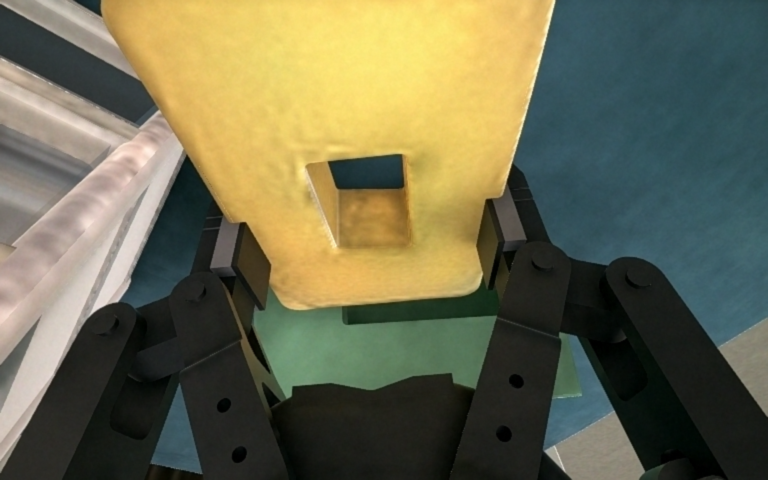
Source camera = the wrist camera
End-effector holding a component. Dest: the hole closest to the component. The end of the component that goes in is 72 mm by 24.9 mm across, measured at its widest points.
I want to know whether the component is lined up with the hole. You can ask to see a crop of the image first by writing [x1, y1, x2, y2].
[150, 0, 600, 450]
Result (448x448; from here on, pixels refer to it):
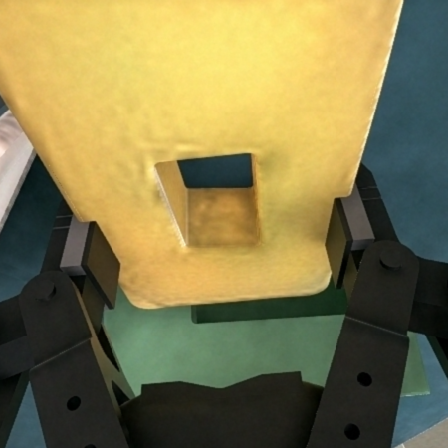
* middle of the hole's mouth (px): [281, 282]
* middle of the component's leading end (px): [228, 274]
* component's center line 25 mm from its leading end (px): [223, 238]
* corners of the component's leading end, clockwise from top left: [148, 255], [306, 240], [317, 295], [144, 311]
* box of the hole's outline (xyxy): [189, 244, 378, 323]
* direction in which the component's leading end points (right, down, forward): [0.07, 0.56, 0.83]
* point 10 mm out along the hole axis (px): [285, 275]
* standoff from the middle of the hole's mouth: 15 mm
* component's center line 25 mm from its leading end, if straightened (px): [229, 251]
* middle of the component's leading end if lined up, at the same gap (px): [286, 271]
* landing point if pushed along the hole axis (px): [228, 285]

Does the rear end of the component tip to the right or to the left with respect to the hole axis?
left

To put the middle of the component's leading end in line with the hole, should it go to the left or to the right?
right

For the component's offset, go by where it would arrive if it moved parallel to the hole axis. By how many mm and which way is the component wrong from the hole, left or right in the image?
22 mm left

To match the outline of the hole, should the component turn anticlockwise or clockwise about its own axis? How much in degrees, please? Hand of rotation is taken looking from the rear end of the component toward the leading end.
0°

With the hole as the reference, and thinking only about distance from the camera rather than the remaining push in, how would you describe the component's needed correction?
Further from the camera

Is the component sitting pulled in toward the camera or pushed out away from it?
Pulled in toward the camera, 7 mm.

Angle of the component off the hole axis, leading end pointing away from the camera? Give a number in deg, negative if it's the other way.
-10

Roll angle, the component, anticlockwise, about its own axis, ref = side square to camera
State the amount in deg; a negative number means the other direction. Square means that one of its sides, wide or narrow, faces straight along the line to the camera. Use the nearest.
-5
